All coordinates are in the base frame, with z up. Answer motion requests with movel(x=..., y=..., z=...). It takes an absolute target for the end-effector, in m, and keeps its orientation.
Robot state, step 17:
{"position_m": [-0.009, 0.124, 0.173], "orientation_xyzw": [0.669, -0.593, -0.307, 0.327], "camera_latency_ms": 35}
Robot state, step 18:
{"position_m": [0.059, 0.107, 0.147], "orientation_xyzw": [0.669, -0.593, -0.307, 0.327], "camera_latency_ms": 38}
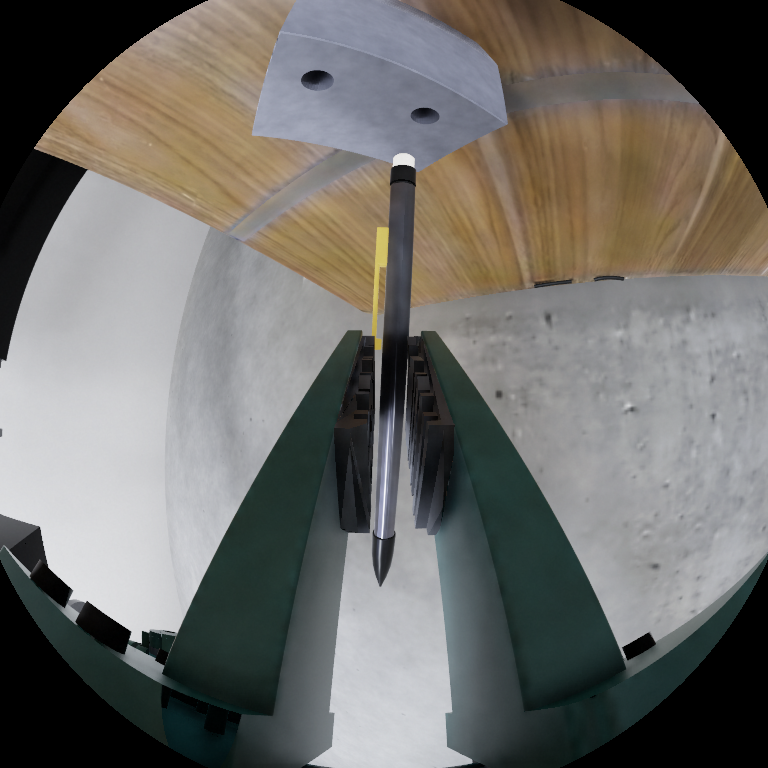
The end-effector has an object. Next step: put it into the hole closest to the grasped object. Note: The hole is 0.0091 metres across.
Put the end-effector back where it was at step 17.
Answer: movel(x=-0.009, y=0.124, z=0.173)
